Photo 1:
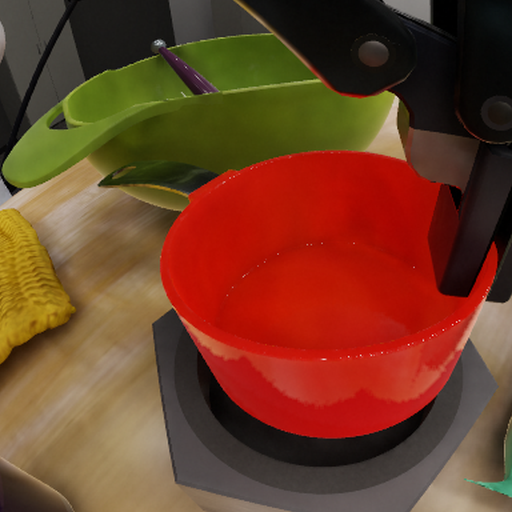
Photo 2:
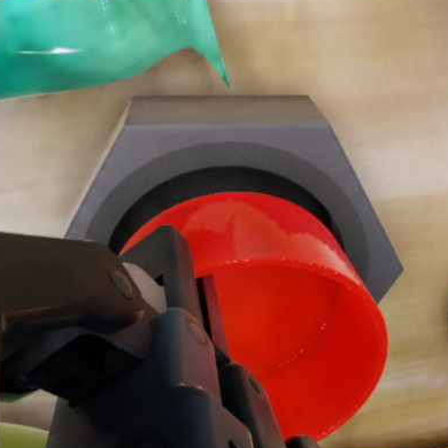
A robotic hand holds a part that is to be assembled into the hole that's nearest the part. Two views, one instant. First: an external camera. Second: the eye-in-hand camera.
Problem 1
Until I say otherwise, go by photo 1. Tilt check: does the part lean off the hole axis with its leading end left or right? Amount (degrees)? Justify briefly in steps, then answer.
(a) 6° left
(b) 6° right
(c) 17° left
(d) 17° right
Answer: Leading end at (332, 323)
30 mm back along its center line: (326, 238)
If it were straight, that would be at (340, 237)
The difference has a component of 13.0 px left
At about 4.53 px/mm, that's 13.0 / 4.53 = 2.9 mm
Its tail end leans asin(2.9 / 30) = 6° that way, so its leading end points right
So: b
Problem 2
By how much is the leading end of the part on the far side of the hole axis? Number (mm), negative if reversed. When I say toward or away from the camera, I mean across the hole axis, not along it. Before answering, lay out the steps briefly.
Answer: Photo 1: leading end at (332, 323), hole at (320, 348)
Photo 2: leading end at (227, 295), hole at (226, 279)
Let g be the gap along the axis, d the offset away from photo 1's camera, and s the offset to the right in photo 1
s ≈ 3.0 mm
In photo 1 it looks 7.2 mm out along the axis: 0.6 g + 0.8 d - 0.02 s = 7.2
In photo 2 it looks -0.1 mm across the axis (right is positive): -0.86 d - 0.5 s = -0.1
Solving: g = 14.3 mm, d = -1.6 mm
So: -1.6
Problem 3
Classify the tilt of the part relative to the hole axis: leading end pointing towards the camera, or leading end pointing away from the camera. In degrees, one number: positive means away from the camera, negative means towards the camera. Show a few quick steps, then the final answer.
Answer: Leading end at (332, 323)
30 mm back along its center line: (326, 238)
If it were straight, that would be at (340, 237)
The difference has a component of 1.6 px towards the camera
At about 2.62 px/mm, that's 1.6 / 2.62 = 0.6 mm
Its tail end leans asin(0.6 / 30) = 1° that way, so its leading end points away from the camera
So: 1
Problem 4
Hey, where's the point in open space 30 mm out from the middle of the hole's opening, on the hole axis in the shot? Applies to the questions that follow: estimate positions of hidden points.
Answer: (324, 277)
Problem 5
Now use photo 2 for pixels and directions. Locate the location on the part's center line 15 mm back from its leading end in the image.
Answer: (235, 328)
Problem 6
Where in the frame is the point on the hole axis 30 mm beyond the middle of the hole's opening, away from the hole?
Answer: (233, 336)
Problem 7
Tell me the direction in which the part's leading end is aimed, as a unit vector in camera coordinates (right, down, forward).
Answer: [-0.17, -0.37, 0.91]
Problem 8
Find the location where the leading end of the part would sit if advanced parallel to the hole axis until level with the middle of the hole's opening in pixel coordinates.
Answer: (224, 270)
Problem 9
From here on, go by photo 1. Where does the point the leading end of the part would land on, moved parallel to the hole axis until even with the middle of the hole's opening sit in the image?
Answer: (329, 353)
